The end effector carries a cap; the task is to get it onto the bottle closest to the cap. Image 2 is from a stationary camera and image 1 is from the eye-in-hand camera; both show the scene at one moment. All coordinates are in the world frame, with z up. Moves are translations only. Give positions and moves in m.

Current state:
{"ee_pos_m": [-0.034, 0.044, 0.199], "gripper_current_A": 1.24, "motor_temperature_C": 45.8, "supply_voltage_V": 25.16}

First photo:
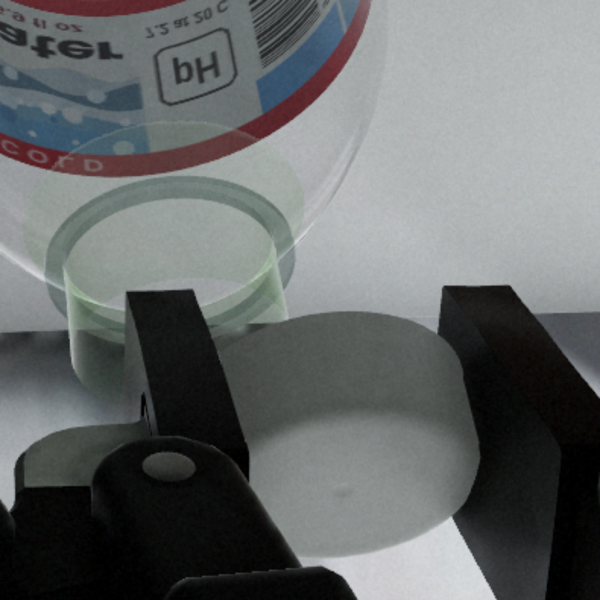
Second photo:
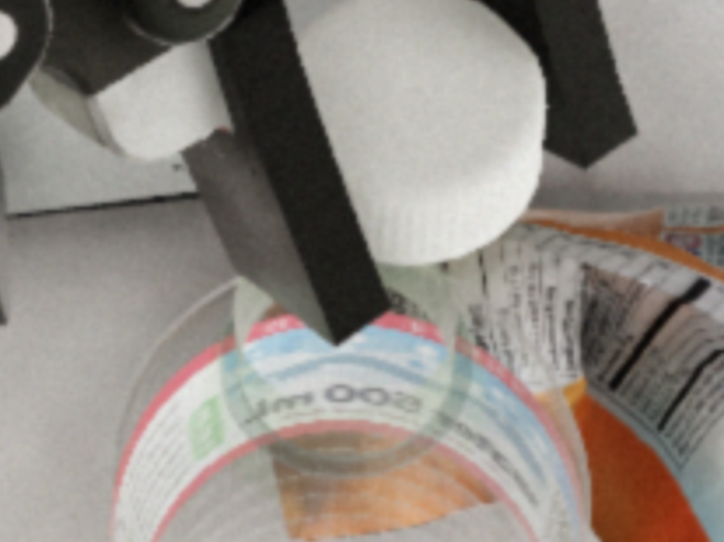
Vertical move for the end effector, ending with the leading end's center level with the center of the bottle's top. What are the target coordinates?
[-0.034, 0.044, 0.177]
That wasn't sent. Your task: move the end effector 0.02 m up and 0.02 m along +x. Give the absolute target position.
[-0.014, 0.044, 0.219]
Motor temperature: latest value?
45.8 C
